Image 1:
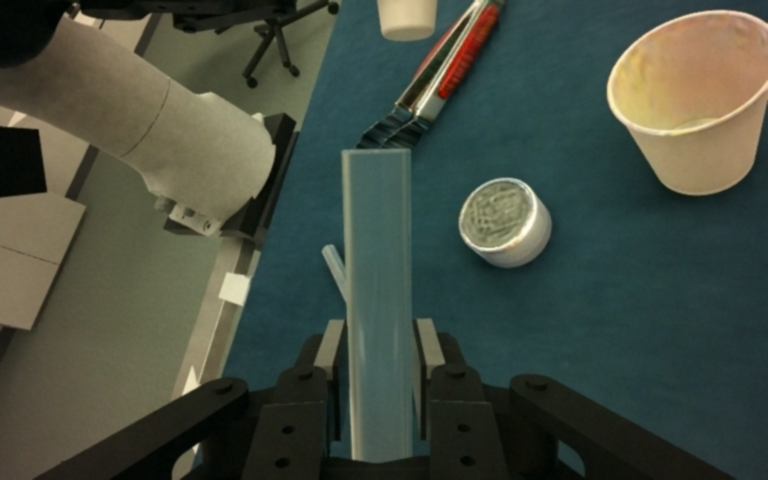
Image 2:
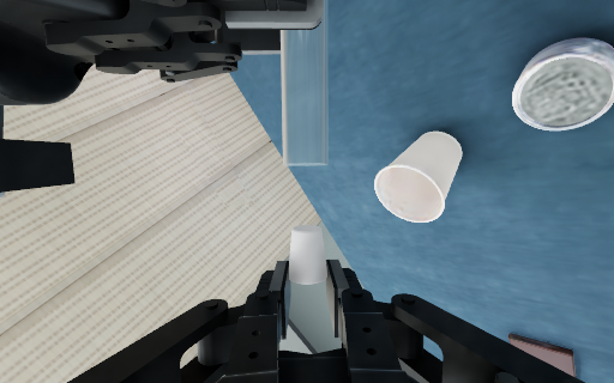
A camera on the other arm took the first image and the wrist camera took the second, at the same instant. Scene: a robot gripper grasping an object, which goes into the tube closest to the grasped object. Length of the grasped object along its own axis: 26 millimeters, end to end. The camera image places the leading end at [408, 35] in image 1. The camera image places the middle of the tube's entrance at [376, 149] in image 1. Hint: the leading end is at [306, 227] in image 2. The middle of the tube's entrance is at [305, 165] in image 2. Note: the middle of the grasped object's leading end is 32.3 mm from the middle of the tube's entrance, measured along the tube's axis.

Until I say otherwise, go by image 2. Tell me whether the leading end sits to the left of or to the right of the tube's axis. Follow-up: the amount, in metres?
0.000 m
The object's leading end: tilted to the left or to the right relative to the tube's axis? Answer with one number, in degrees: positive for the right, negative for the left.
0
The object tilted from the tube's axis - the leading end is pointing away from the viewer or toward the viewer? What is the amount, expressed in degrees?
away, 1°
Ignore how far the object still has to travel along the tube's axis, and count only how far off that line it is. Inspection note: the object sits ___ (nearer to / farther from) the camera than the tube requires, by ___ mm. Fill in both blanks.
Farther from, 10 mm
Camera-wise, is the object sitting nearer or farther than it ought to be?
farther
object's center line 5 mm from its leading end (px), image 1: [407, 16]
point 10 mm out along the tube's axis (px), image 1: [375, 115]
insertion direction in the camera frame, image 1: [0.02, 0.98, 0.19]
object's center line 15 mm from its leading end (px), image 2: [307, 255]
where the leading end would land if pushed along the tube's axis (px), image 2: [306, 164]
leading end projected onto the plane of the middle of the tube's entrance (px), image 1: [408, 148]
